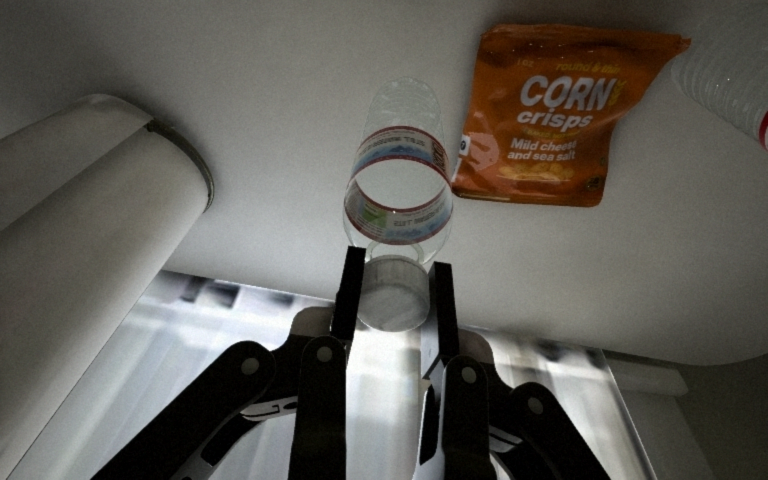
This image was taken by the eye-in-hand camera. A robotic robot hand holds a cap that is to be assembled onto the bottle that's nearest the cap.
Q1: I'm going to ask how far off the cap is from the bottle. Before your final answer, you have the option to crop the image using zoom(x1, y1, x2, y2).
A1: zoom(300, 110, 550, 360)
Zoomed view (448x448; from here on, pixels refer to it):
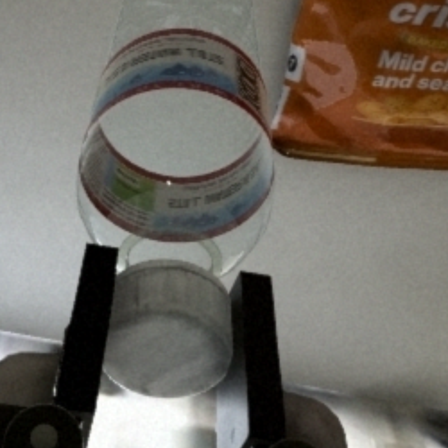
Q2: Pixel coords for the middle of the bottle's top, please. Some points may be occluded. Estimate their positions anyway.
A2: (169,265)
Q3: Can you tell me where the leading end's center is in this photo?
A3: (166,307)
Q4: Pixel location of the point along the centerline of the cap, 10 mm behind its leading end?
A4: (165,342)
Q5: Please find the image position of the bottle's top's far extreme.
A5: (167,299)
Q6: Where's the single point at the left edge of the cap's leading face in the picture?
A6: (102,303)
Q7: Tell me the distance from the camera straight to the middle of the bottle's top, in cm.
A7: 16.7 cm
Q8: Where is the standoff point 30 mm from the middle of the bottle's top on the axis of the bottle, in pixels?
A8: (163,355)
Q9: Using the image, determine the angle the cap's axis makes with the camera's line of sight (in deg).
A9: 45°
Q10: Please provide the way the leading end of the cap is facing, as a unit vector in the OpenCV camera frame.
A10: [0.05, -0.62, 0.79]
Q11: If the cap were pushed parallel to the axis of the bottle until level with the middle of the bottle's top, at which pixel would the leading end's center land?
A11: (173,214)
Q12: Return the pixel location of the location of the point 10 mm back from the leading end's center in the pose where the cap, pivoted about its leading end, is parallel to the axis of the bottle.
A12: (164,345)
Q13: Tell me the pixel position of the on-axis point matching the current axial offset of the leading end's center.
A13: (163,357)
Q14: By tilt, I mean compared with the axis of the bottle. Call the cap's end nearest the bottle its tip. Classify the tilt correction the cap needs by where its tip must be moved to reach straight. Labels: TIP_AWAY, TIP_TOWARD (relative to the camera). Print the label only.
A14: TIP_TOWARD
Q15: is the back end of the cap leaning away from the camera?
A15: no
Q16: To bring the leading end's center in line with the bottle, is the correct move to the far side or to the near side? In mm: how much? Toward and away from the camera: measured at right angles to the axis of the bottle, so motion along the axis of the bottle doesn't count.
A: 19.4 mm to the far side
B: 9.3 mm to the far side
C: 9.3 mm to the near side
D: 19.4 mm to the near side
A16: A
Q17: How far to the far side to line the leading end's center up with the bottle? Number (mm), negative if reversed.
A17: 19.4
